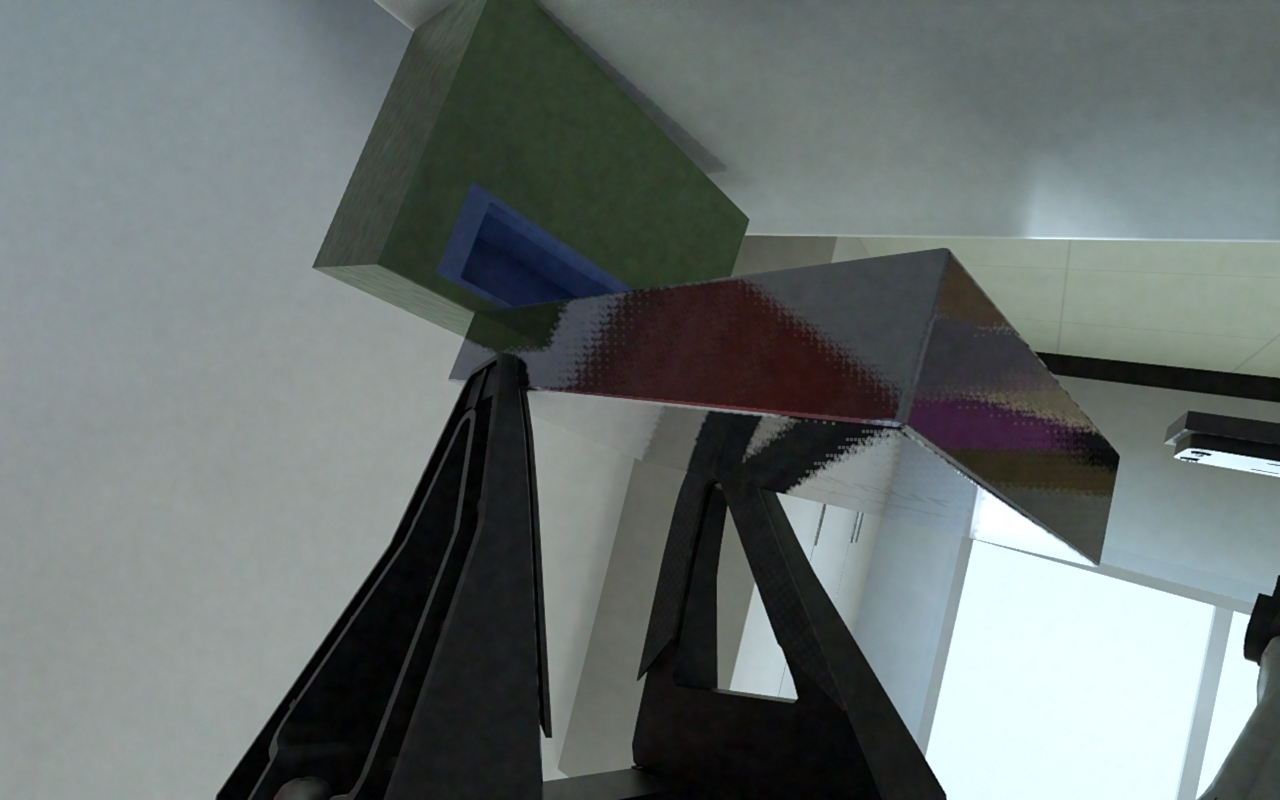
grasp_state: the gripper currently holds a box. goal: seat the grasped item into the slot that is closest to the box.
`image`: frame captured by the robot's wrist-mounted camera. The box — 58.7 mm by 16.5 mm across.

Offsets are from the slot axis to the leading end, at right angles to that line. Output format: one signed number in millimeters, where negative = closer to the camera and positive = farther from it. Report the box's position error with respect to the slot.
-4.9
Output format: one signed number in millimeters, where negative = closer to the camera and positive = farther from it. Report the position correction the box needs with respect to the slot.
4.9
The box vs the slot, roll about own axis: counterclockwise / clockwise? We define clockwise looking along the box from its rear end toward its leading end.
Clockwise
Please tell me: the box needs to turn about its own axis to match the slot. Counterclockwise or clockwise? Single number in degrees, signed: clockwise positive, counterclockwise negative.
-2
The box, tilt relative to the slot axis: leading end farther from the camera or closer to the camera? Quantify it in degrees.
Farther, 7°
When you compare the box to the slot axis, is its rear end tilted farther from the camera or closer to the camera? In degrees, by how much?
Closer, 7°
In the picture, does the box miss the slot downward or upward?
It misses downward in the picture.
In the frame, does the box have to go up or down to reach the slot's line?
It has to go up in the frame.
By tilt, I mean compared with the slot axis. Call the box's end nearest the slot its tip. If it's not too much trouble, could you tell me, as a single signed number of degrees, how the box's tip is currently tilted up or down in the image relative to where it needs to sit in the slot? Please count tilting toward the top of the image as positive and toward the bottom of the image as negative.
-4°
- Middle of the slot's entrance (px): (574, 298)
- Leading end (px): (568, 394)
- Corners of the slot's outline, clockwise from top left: (490, 201), (659, 314), (639, 373), (459, 277)
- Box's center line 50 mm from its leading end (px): (713, 410)
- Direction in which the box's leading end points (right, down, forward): [-0.61, -0.06, 0.79]
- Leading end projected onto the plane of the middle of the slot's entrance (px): (548, 389)
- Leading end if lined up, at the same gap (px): (595, 299)
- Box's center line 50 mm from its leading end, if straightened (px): (731, 430)
